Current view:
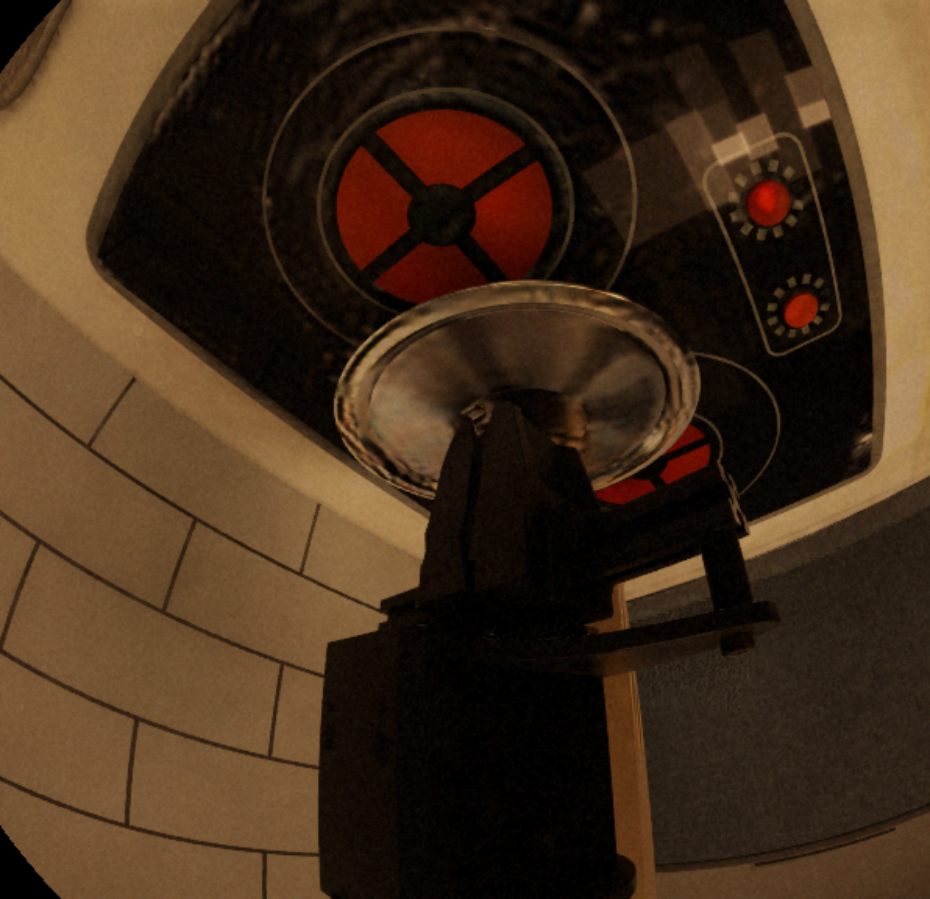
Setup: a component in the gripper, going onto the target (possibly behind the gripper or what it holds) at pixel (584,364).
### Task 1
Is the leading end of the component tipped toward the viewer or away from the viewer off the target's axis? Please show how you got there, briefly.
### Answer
If it were straight, the component would be seen about 46° from end-on
It's seen about 55° from end-on
Its back end leans 55 - 46 = 9° away from the viewer, so its leading end points toward the viewer
=> toward
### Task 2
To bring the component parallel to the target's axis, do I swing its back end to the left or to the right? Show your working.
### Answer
Leading end at (520, 421)
10 mm back along its center line: (523, 452)
If it were straight, that would be at (520, 448)
The difference has a component of 1.5 px to the right
At about 3.79 px/mm, that's 1.5 / 3.79 = 0.4 mm
Its back end leans asin(0.4 / 10) = 2° that way, so its leading end points to the left
=> left
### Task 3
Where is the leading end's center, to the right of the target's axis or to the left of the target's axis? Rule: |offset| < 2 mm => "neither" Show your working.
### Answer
Leading end at (520, 421), target at (584, 364)
Gap along the axis ≈ 14.9 mm
Pushed straight on, it lands at (519, 386)
Its miss has a component of 67.2 px to the left
Scale that way ≈ 3.39 px/mm
Offset = 67.2 / 3.39 = 19.8 mm
=> left
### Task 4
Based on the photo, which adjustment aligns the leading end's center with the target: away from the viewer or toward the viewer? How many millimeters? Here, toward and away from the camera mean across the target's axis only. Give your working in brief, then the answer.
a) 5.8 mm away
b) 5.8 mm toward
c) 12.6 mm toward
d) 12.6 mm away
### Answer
Leading end at (520, 421), target at (584, 364)
Gap along the axis ≈ 14.9 mm
Pushed straight on, it lands at (519, 386)
Its miss has a component of 15.1 px away from the viewer
Scale that way ≈ 2.6 px/mm
Offset = 15.1 / 2.6 = 5.8 mm
=> b
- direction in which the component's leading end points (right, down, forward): [-0.09, -0.85, 0.52]
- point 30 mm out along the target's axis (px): (598, 441)
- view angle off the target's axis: 39°
